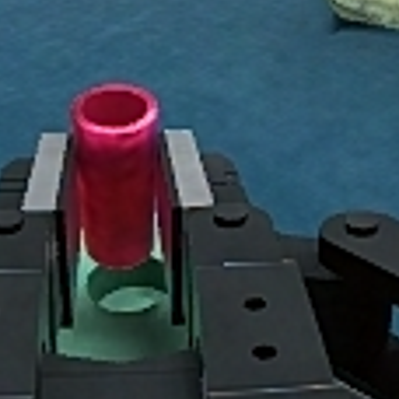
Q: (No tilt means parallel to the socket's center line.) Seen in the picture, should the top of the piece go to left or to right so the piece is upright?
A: left
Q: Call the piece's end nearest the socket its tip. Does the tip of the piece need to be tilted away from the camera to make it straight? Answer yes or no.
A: no
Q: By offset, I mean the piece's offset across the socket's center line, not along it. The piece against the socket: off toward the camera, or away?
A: toward the camera
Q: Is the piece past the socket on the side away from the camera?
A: No
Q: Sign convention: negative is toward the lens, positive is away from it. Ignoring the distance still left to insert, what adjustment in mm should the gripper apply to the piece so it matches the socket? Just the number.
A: 4.1
